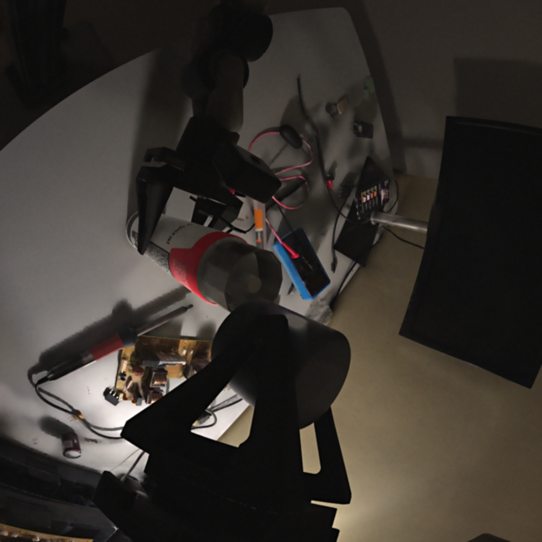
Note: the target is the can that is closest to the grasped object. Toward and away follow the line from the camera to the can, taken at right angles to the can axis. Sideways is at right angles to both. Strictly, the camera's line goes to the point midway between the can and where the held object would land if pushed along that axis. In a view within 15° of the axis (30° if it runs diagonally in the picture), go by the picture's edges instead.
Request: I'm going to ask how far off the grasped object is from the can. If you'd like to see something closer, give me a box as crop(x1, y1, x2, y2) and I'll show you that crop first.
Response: crop(110, 170, 370, 430)
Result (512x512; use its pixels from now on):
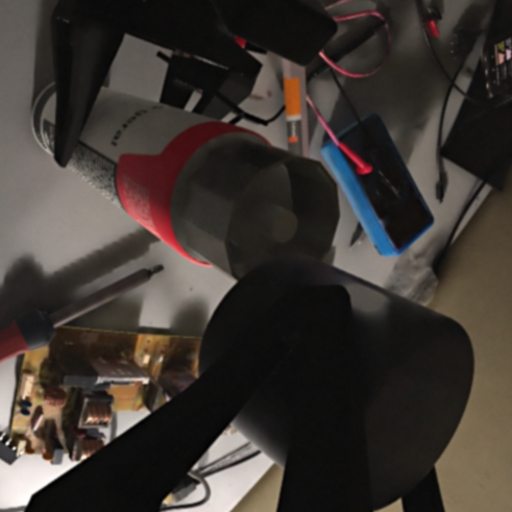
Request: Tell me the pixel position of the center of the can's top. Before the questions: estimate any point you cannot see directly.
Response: [287, 228]
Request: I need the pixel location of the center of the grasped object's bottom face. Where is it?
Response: [278, 343]
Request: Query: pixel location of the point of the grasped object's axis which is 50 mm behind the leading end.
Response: [414, 425]
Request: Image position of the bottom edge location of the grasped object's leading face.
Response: [234, 422]
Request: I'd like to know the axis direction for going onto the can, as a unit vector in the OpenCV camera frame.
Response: [-0.67, -0.27, 0.69]
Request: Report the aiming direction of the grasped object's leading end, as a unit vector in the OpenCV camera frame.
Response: [-0.67, -0.21, 0.72]
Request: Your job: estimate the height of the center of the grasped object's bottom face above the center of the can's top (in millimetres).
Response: 22.2 mm
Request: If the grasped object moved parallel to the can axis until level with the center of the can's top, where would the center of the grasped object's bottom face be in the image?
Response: [235, 311]
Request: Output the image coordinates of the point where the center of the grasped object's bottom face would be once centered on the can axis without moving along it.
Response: [336, 251]
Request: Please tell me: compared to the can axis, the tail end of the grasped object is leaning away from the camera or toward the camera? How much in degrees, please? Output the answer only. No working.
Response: toward, 3°
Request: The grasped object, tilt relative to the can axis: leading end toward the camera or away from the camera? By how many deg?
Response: away, 3°
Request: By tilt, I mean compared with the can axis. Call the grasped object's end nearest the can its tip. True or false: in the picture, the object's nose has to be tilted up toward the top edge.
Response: True
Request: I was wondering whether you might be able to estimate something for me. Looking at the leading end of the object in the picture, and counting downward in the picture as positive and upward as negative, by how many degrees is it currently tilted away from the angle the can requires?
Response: +3°
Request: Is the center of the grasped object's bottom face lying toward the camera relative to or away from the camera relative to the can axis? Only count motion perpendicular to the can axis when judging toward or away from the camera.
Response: toward
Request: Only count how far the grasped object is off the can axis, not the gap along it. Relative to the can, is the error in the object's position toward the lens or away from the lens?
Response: Toward the lens
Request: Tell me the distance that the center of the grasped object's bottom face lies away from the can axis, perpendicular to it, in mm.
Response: 31.4 mm
